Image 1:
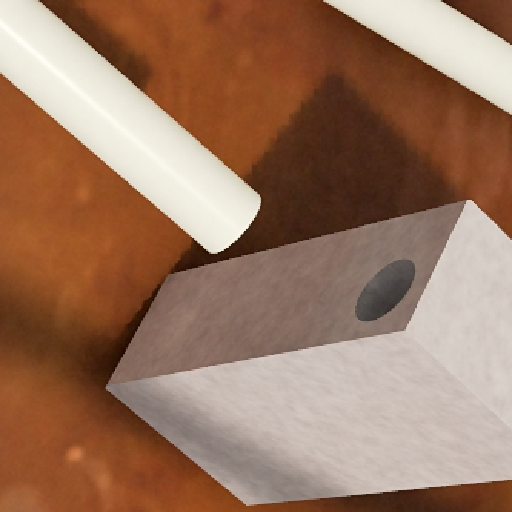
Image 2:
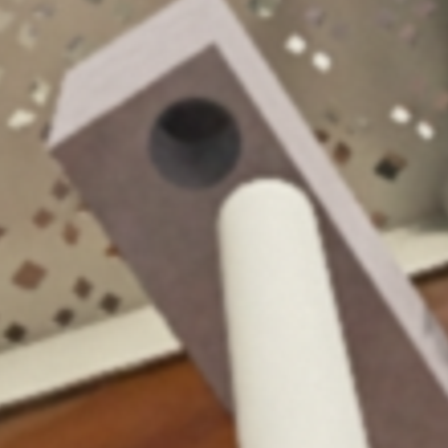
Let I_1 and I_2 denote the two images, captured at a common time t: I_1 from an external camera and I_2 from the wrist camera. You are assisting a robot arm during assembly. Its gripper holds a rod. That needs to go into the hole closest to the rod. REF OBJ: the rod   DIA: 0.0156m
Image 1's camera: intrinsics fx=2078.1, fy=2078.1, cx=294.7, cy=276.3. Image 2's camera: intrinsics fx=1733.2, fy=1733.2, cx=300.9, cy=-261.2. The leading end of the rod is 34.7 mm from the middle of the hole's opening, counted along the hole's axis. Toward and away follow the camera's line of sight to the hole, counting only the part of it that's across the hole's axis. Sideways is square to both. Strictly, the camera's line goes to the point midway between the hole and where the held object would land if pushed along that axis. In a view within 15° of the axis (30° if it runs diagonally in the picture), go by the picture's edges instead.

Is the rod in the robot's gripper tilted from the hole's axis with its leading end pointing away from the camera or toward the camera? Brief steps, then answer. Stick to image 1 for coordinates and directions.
If it were straight, the rod would be seen about 67° from end-on
It's seen about 72° from end-on
Its tail end leans 72 - 67 = 5° away from the camera, so its leading end points toward the camera
Answer: Toward
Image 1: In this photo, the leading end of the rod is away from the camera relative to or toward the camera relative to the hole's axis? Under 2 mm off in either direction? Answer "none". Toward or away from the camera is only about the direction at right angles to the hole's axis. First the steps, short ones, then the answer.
Image 1: leading end at [235, 224], hole at [385, 290]
Image 2: leading end at [266, 225], hole at [195, 143]
Let g be the gap along the axis, d the offset away from image 1's camera, and s the offset downward in image 1
s ≈ 11.1 mm
In image 1 it looks 31.9 mm out along the axis: 0.89 g + 0.46 d - 0.01 s = 31.9
In image 2 it looks 13.0 mm out along the axis: 0.3 g + 0.95 d + 0.01 s = 13.0
Solving: g = 34.6 mm, d = 2.6 mm
Answer: Away
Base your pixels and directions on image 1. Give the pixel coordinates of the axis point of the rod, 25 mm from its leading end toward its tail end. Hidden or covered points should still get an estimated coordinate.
[146, 147]
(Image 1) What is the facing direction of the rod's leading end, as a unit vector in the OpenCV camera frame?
[0.71, 0.61, 0.35]
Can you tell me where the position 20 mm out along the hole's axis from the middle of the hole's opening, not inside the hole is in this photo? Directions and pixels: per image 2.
[195, 180]
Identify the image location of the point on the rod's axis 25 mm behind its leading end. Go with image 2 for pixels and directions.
[278, 299]
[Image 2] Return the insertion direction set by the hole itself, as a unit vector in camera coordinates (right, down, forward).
[-0.07, -0.07, 1.00]
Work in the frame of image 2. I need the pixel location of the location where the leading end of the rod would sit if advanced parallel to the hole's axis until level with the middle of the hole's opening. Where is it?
[257, 157]
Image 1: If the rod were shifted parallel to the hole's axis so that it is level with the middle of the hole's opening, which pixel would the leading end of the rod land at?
[345, 324]
